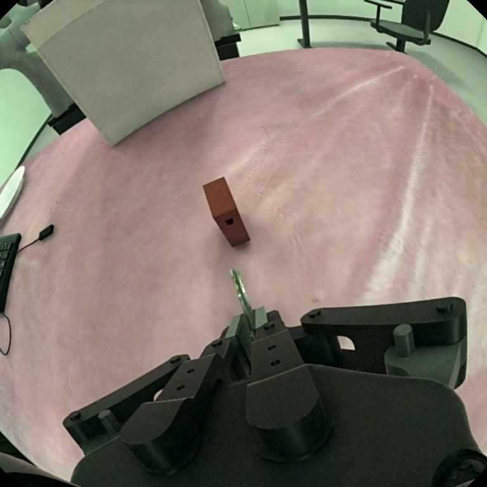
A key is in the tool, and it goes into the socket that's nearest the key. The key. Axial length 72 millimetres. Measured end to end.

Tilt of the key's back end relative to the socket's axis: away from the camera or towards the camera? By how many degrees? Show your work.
If it were straight, the key would be seen about 70° from end-on
It's seen about 74° from end-on
Its back end leans 74 - 70 = 4° away from the camera, so its leading end points towards the camera
Final answer: 4° away
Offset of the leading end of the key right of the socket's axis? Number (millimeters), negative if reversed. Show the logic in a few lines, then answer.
Leading end at (233, 269), socket at (229, 221)
Gap along the axis ≈ 31.6 mm
Pushed straight in, it lands at (219, 227)
Its miss has a component of 11.7 px left
Scale that way ≈ 1.48 px/mm
Offset = 11.7 / 1.48 = 7.9 mm
Final answer: -7.9
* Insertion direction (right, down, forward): [-0.33, -0.84, 0.43]
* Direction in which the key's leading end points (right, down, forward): [-0.33, -0.87, 0.35]
